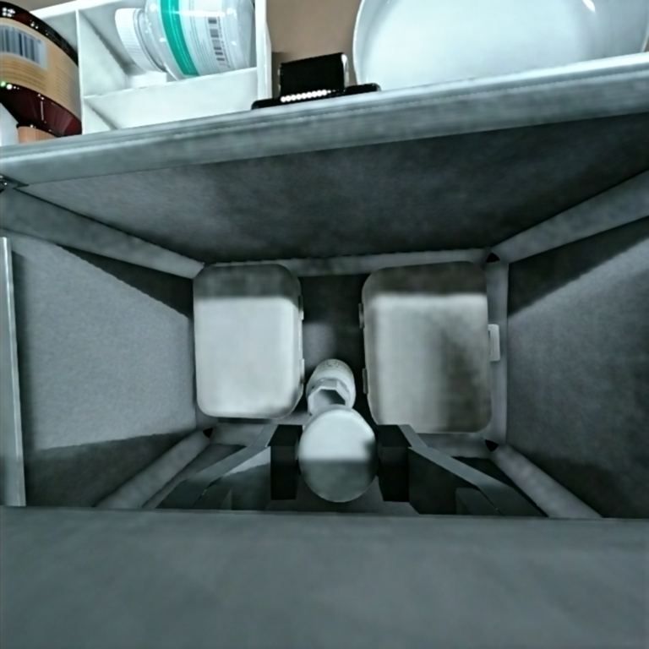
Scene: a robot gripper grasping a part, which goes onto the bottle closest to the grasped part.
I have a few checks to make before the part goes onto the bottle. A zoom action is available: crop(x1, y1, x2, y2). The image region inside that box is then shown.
crop(260, 370, 400, 510)
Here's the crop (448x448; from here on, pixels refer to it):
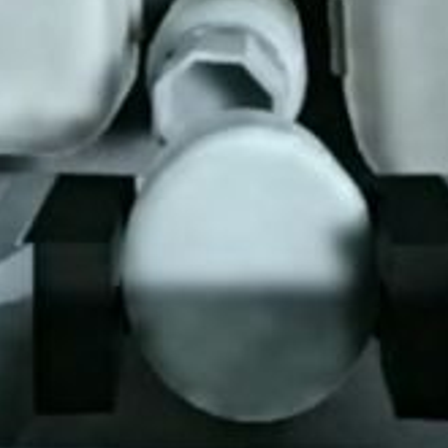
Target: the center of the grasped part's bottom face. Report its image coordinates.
(245, 225)
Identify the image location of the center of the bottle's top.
(216, 116)
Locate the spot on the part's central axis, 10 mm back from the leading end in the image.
(249, 254)
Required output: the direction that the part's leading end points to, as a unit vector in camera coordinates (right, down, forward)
[0.01, 0.24, 0.97]
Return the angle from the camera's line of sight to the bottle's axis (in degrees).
25
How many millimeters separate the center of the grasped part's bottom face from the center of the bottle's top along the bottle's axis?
25.9 mm
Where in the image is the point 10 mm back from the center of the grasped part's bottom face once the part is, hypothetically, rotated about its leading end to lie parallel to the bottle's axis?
(241, 279)
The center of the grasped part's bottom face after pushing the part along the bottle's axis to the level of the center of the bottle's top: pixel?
(251, 133)
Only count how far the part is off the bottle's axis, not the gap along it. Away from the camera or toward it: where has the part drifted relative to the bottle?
Away from it
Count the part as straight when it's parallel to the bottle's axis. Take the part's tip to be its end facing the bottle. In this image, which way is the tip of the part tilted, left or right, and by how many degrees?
Left, 3 degrees
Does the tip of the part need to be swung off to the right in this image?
Yes.
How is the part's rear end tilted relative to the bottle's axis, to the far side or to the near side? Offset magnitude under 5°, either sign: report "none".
Near side
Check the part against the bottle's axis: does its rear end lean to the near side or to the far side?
Near side
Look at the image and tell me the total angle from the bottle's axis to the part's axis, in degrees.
17
